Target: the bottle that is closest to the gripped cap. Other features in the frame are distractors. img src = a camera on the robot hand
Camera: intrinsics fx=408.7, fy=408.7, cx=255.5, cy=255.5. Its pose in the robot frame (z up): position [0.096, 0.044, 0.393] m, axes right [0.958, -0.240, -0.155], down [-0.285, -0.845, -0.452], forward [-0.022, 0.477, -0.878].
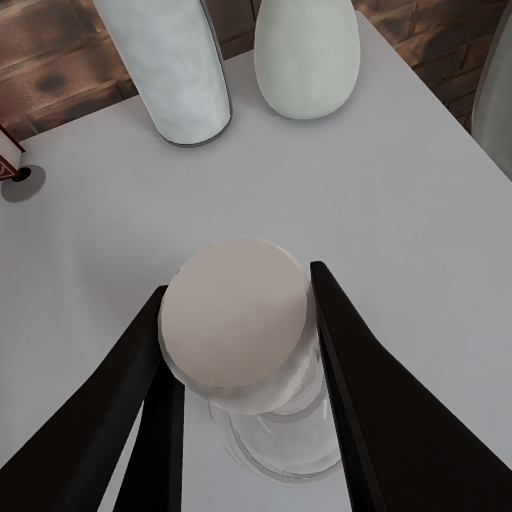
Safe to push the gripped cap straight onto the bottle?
No. Shift the gripped cap 3.6 mm right and 3.8 mm toward the top of the picture. Then push it straight on.
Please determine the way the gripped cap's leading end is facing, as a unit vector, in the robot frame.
[-0.01, 0.02, -1.00]
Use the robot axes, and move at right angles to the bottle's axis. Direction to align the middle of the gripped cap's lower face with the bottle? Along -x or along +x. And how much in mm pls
+x, 4.4 mm
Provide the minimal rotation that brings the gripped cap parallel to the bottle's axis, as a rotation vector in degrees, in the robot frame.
[-1, -1, 0]
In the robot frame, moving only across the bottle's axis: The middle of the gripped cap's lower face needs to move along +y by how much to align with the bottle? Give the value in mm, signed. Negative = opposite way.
2.8
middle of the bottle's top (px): [277, 357]
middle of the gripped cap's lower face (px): [252, 342]
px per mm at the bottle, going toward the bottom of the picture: 2.8
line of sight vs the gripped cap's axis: 17 deg
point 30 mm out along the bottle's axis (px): [266, 333]
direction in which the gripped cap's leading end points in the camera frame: [0.14, 0.44, 0.89]
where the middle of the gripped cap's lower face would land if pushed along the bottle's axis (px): [267, 368]
